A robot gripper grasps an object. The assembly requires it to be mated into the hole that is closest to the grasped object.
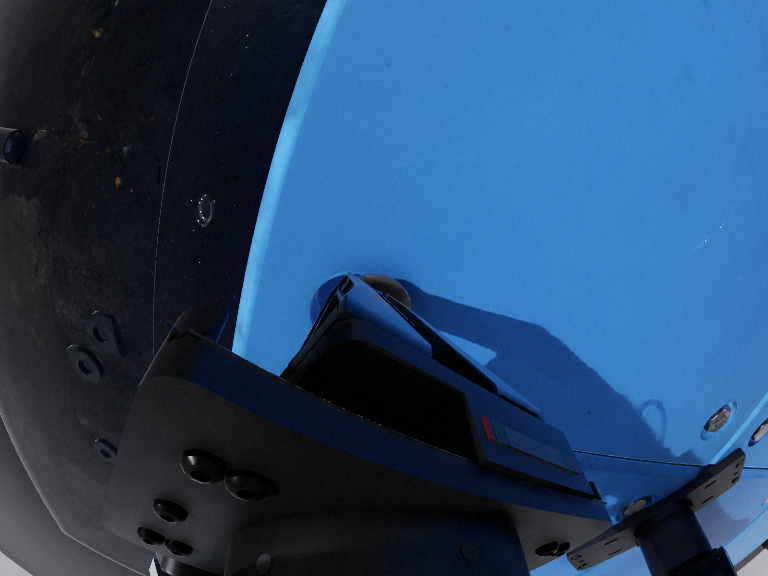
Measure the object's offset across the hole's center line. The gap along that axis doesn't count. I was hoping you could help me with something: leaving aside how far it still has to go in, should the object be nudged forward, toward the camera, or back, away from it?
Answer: back

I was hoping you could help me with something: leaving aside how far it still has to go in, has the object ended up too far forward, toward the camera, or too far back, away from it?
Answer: forward

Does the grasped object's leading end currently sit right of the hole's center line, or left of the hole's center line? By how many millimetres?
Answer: right, 6.8 mm

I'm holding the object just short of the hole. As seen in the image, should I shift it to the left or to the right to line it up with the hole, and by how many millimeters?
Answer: To the left, 6.8 mm

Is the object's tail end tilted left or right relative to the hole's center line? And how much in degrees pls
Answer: right, 2.5°

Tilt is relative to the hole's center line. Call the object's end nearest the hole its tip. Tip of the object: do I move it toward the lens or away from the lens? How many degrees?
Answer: Toward the lens, 2.7°

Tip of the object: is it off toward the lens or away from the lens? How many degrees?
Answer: Away from the lens, 2.7°
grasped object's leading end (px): [373, 308]
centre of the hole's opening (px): [355, 316]
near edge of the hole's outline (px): [362, 275]
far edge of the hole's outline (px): [349, 353]
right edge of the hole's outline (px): [400, 325]
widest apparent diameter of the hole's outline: 91 px
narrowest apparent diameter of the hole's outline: 78 px
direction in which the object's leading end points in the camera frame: [-0.01, -0.38, 0.92]
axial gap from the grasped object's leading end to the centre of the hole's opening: 9.5 mm
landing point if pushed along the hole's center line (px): [374, 297]
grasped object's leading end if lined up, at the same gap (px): [352, 328]
